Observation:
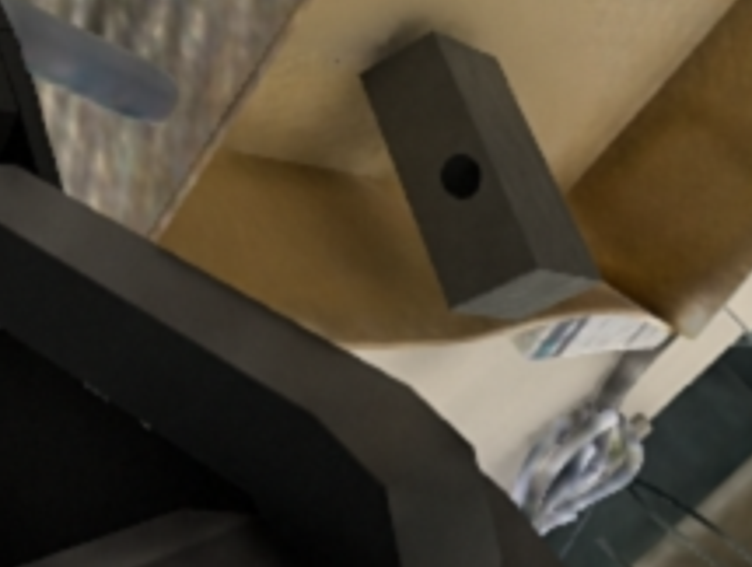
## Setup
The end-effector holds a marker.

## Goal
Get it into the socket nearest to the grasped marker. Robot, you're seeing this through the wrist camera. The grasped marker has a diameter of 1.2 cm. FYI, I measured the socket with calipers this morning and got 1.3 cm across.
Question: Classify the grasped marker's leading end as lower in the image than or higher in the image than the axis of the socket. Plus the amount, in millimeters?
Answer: Lower, 2 mm
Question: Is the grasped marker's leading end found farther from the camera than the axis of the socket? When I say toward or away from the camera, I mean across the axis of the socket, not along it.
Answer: No
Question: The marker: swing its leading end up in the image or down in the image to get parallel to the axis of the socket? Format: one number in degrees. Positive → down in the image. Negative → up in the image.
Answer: -6
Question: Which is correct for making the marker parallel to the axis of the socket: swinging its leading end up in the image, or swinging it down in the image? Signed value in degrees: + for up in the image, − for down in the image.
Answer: 6
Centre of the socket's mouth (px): [460, 176]
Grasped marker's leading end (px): [162, 100]
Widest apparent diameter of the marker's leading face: 54 px
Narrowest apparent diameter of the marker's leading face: 36 px
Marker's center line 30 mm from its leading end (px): [56, 51]
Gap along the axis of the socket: 142 mm
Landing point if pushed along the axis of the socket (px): [488, 191]
